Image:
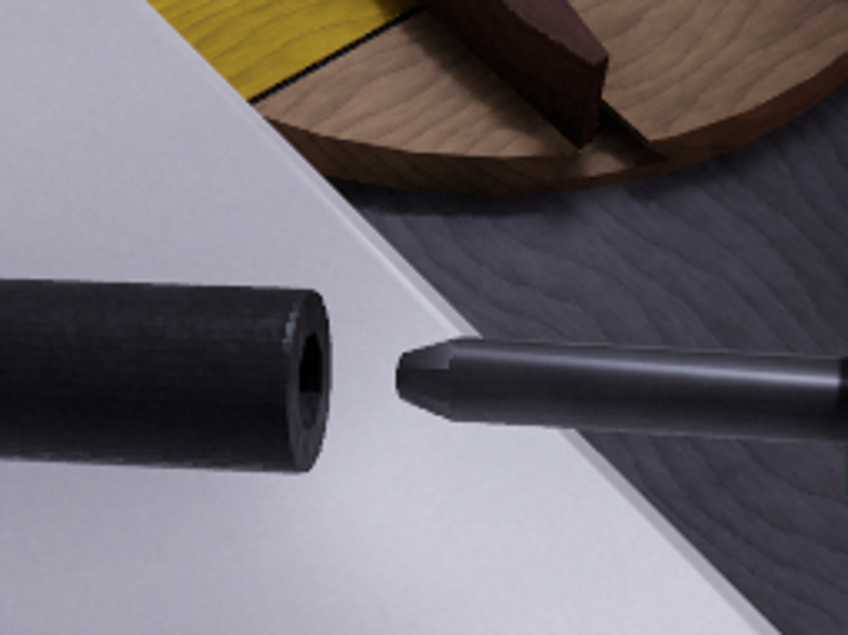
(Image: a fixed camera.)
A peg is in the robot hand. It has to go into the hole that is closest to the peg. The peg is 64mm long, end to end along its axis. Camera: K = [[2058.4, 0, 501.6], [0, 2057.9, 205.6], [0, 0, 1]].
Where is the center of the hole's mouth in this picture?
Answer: (310, 381)
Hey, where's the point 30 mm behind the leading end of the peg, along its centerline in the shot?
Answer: (747, 395)
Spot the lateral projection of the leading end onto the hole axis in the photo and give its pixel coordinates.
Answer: (385, 384)
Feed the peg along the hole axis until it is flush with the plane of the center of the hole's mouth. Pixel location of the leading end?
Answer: (326, 372)
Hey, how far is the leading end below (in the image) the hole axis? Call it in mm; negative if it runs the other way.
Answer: -1
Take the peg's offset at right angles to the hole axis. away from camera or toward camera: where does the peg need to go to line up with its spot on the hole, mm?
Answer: toward camera, 6 mm
